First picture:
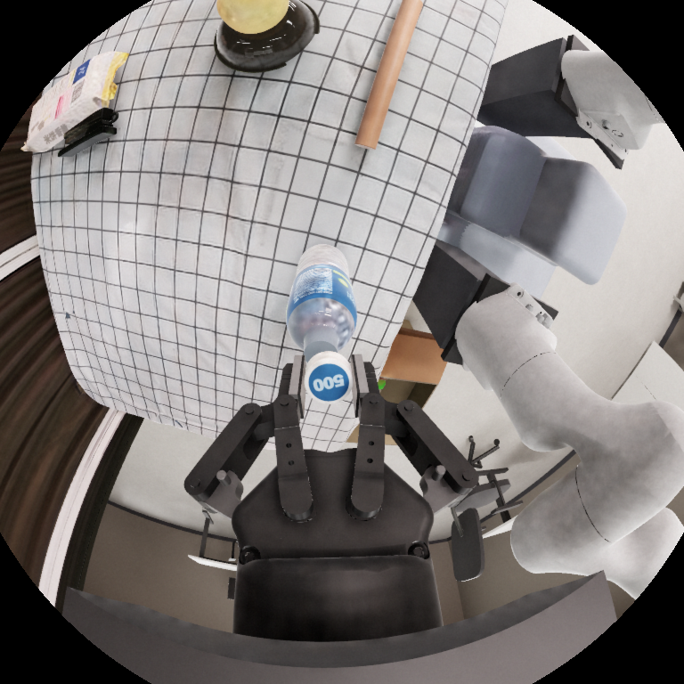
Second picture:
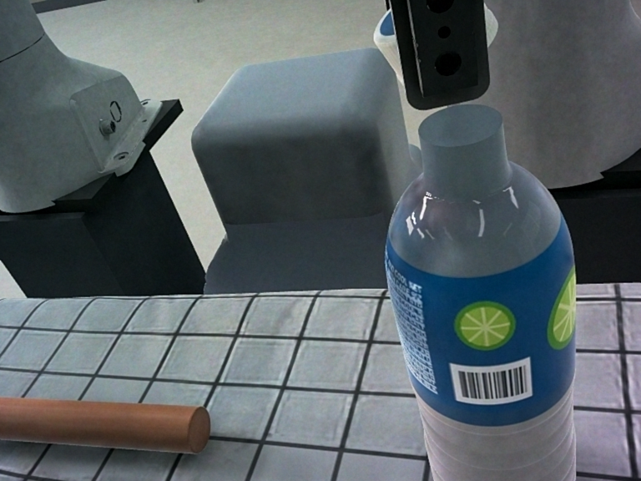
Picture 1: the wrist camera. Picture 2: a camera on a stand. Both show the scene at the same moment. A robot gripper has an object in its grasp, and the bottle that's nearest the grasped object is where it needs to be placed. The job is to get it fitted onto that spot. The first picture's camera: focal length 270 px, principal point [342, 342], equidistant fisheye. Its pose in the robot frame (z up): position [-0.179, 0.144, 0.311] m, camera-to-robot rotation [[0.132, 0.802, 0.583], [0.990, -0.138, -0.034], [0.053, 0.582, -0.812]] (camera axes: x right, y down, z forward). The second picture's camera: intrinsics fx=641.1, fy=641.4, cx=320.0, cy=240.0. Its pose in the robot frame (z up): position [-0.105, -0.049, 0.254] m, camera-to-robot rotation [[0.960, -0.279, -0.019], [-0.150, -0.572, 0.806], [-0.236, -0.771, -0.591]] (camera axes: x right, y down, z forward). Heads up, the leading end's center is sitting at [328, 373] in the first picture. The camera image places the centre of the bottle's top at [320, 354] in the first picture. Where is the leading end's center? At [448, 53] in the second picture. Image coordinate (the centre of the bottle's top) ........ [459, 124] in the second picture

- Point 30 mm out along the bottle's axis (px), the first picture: [320, 383]
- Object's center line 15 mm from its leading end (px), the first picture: [328, 381]
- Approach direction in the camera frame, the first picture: [-0.05, -0.58, 0.81]
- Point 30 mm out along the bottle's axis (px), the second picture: [447, 28]
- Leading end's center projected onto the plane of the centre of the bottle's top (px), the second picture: [456, 116]
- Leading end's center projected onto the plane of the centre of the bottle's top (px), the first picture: [328, 354]
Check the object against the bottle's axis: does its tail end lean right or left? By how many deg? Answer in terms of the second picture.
Left, 23 degrees
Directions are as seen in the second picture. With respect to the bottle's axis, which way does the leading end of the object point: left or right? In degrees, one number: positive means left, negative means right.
-23
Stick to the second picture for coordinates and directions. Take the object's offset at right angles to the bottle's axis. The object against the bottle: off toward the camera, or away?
away
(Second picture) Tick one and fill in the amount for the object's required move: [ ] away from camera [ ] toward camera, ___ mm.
Toward camera, 5.3 mm
